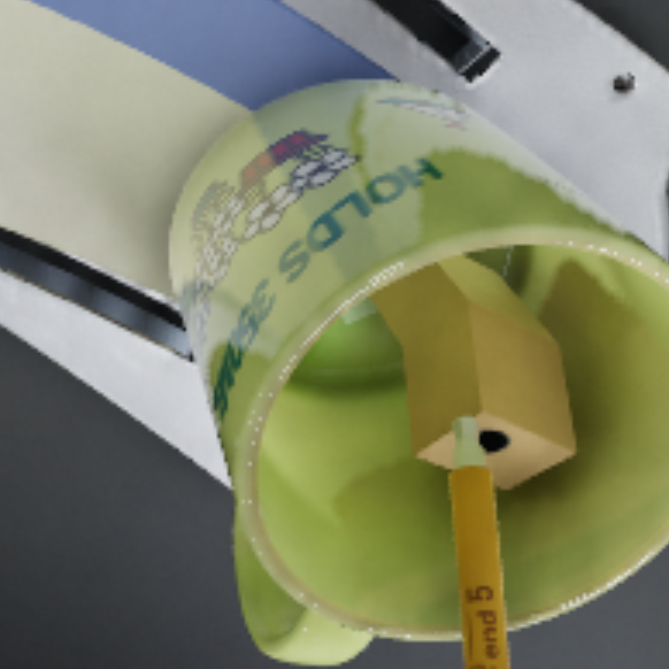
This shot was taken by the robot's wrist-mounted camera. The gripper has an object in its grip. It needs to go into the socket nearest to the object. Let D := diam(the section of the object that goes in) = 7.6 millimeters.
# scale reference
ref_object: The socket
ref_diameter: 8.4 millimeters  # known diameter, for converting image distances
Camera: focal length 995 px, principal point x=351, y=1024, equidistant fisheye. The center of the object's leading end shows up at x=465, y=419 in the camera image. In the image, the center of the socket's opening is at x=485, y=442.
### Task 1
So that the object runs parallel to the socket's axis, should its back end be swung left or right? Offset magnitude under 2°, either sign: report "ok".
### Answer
ok
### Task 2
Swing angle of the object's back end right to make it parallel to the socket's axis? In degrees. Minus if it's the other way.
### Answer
0
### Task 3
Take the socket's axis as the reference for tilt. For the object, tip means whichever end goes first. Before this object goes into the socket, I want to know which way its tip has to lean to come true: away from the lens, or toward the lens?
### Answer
Away from the lens
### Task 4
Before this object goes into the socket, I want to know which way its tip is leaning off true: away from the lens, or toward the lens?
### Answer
Toward the lens
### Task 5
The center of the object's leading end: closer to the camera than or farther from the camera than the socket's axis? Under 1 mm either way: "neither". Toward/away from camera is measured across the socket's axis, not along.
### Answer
closer
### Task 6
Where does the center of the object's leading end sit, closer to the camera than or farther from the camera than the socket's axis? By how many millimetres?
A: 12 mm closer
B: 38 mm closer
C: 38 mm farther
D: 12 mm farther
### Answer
A
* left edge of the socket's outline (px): x=463, y=443
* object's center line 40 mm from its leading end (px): x=484, y=623
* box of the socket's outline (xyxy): [463, 430, 508, 453]
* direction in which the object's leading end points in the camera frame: [-0.06, -0.99, -0.12]
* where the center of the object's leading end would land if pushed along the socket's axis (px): x=464, y=411
